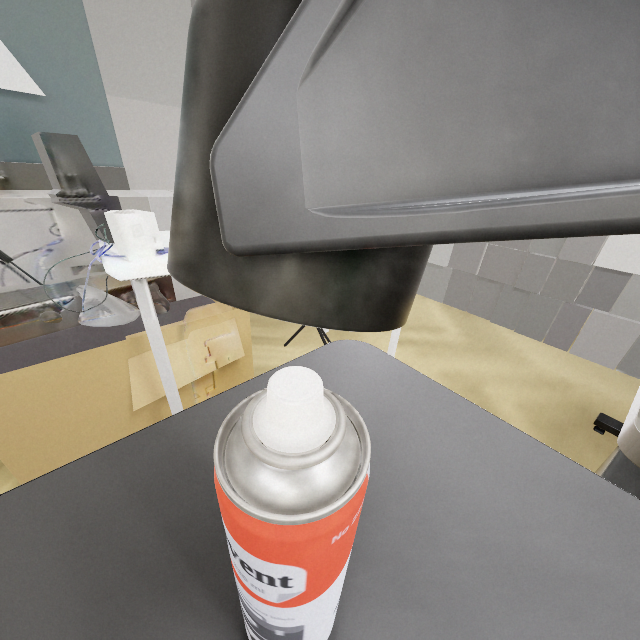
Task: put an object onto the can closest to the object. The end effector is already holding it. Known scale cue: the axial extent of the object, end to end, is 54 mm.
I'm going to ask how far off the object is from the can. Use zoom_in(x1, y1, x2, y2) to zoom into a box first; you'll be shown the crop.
zoom_in(20, 100, 410, 490)
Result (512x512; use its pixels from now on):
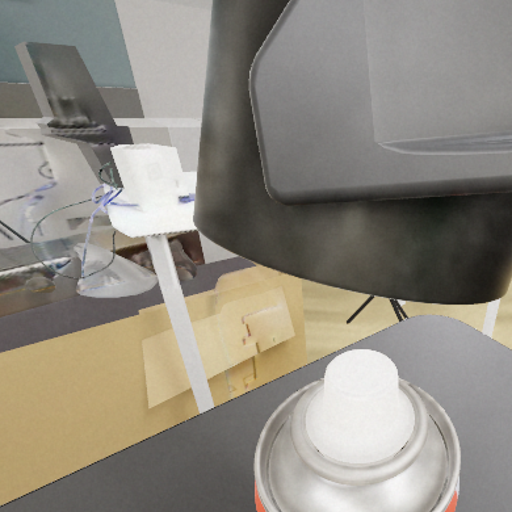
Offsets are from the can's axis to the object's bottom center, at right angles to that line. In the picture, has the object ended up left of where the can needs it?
Yes
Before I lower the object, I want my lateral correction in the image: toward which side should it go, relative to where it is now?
The right.
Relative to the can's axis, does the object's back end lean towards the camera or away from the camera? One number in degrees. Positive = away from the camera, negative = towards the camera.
10
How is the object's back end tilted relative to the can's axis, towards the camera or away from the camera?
Away
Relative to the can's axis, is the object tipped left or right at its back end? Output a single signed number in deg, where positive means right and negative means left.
11
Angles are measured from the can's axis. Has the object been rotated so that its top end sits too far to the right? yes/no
yes
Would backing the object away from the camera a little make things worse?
No
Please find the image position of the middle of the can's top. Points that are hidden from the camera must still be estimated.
[362, 370]
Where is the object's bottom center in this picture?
[360, 244]
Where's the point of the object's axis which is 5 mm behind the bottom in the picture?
[367, 217]
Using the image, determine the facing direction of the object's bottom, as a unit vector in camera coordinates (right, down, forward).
[-0.24, 0.92, 0.29]
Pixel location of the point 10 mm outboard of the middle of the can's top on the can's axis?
[363, 333]
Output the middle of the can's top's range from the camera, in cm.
8.2 cm
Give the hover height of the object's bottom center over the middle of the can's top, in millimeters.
30.2 mm
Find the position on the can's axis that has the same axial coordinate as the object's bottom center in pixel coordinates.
[365, 242]
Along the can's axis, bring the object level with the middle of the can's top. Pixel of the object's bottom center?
[358, 374]
